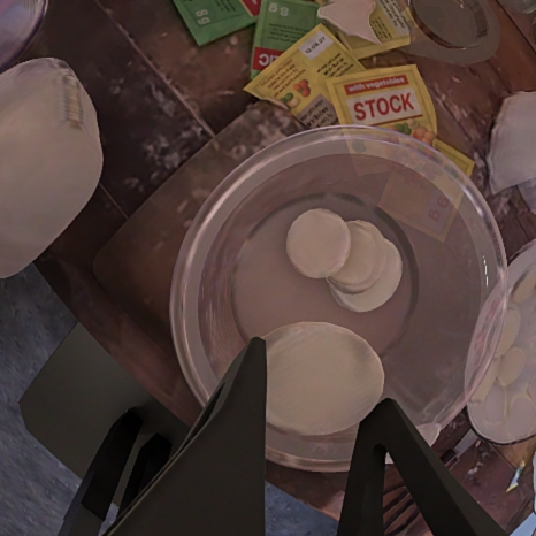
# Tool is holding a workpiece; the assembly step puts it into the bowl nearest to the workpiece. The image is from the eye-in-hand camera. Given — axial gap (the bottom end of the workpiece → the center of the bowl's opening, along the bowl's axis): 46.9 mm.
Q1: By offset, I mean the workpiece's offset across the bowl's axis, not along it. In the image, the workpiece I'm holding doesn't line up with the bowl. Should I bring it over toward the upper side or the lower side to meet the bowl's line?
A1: upper
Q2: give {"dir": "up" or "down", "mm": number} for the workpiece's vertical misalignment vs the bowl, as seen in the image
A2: {"dir": "down", "mm": 5.5}
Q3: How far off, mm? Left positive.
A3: 37.0 mm
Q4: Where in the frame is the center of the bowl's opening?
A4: (369, 317)
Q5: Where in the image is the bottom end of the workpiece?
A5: (313, 378)
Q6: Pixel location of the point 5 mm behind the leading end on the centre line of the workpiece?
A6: (317, 386)
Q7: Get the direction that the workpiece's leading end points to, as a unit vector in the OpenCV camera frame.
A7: [-0.25, -0.09, 0.96]
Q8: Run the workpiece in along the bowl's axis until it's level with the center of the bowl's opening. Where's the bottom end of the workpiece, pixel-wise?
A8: (290, 335)
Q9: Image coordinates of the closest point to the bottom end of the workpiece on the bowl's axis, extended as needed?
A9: (419, 349)
